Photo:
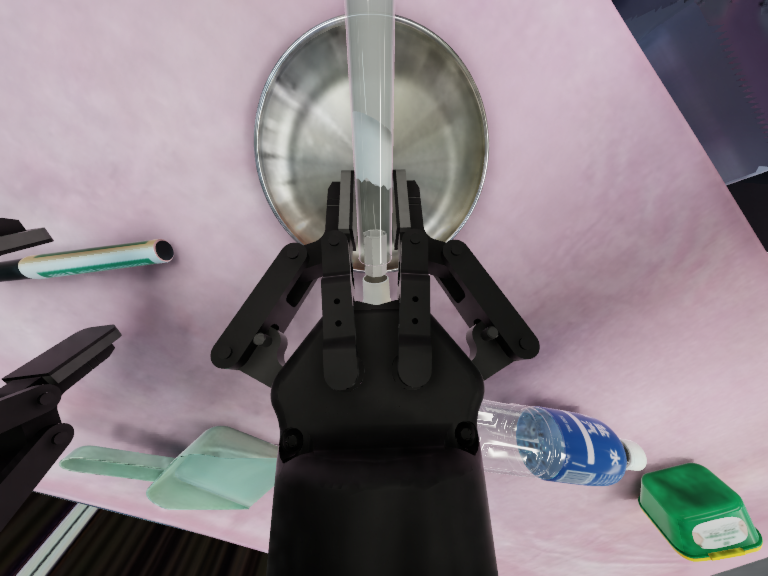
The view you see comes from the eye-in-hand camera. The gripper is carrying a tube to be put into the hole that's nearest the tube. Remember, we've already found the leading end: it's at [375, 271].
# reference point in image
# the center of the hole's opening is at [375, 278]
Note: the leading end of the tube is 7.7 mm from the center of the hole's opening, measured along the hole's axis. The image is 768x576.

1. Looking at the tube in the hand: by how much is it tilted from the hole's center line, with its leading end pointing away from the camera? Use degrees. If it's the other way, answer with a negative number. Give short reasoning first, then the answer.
If it were straight, the tube would be seen about 66° from end-on
It's seen about 61° from end-on
Its back end leans 66 - 61 = 5° towards the camera, so its leading end points away from the camera
So: 5
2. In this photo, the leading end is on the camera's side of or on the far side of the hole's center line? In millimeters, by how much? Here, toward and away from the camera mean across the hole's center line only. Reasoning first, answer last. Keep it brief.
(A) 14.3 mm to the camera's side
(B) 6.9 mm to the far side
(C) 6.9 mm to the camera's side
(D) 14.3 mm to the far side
Leading end at [375, 271], hole at [375, 278]
Gap along the axis ≈ 7.7 mm
Pushed straight in, it lands at [376, 282]
Its miss has a component of 4.4 px towards the camera
Scale that way ≈ 0.64 px/mm
Offset = 4.4 / 0.64 = 6.9 mm
So: C
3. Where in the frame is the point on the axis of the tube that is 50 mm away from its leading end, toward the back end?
[373, 192]
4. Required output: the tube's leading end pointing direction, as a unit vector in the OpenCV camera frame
[0.00, 0.84, 0.54]
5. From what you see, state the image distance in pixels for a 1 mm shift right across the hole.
1.5
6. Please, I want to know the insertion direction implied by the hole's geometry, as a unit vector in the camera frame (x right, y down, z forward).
[0.03, 0.89, 0.46]
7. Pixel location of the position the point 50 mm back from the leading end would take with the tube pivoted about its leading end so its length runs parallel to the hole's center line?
[371, 190]
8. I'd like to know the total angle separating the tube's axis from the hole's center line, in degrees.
6 degrees
